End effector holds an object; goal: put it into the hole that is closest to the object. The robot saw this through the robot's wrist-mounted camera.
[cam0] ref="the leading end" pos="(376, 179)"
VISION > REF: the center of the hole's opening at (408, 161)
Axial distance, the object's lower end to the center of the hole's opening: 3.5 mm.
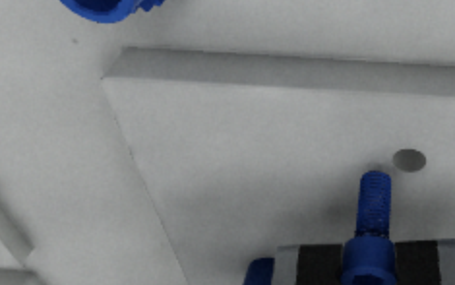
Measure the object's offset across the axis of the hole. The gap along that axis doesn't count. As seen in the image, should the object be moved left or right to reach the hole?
Right

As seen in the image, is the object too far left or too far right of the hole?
Too far left

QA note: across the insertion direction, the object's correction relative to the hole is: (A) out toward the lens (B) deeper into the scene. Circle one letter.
A

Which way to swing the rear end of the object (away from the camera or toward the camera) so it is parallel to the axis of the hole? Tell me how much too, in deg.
toward, 4°

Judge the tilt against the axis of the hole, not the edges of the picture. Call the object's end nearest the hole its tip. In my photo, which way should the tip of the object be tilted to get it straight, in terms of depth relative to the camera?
Away from the camera
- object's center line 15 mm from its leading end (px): (372, 229)
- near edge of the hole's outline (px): (410, 149)
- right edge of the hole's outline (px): (425, 162)
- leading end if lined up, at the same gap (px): (408, 170)
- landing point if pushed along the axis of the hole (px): (377, 169)
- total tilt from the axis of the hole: 4°
